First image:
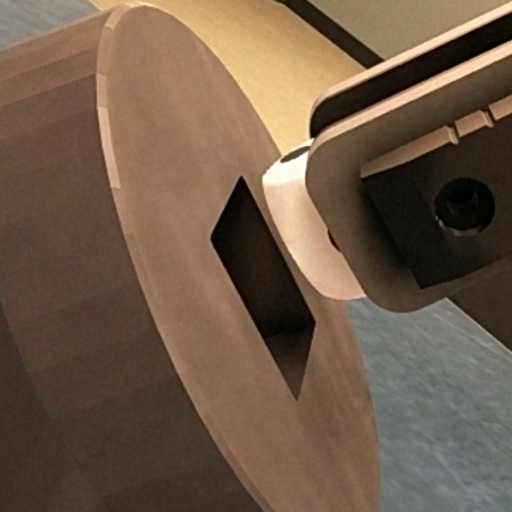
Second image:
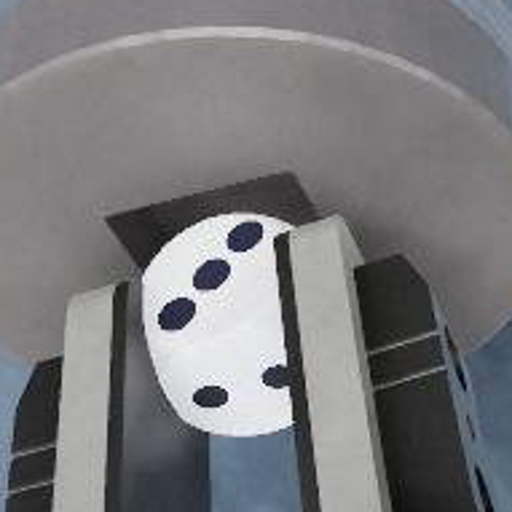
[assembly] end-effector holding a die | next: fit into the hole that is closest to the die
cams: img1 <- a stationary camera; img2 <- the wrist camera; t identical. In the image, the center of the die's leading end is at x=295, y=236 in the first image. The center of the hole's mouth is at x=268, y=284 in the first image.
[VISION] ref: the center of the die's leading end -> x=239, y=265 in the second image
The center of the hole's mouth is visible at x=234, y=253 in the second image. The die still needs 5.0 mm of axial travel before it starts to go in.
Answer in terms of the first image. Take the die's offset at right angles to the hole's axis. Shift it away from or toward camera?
Toward
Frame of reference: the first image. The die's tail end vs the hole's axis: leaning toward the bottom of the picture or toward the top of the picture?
Up
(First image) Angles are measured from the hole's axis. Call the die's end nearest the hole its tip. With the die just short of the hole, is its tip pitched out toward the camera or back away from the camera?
Out toward the camera
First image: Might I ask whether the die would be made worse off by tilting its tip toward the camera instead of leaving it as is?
Yes
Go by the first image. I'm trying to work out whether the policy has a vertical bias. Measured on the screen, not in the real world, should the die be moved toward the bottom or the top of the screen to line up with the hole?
Bottom
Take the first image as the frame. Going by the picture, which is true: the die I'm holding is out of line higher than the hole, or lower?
higher
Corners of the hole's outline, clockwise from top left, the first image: x=241, y=173, x=316, y=322, x=297, y=403, x=208, y=238
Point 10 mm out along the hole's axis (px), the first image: x=344, y=258
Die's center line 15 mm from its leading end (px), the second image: x=244, y=375
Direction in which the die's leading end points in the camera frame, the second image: [-0.05, -0.61, 0.79]
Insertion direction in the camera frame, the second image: [0.00, -0.69, 0.72]
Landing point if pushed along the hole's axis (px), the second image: x=240, y=228
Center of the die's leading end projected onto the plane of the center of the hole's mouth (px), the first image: x=257, y=250
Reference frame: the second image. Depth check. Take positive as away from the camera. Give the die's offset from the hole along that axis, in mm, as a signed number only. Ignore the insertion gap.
-4.5
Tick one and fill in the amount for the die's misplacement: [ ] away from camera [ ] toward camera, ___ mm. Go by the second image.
Toward camera, 4.5 mm
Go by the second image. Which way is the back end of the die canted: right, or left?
It's canted right.
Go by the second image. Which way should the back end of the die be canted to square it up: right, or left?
It should be canted left.
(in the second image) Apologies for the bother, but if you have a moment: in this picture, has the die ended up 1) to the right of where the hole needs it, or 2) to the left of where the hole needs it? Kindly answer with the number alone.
1
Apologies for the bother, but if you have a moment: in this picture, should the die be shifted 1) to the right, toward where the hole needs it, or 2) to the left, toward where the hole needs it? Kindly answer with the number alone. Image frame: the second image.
2
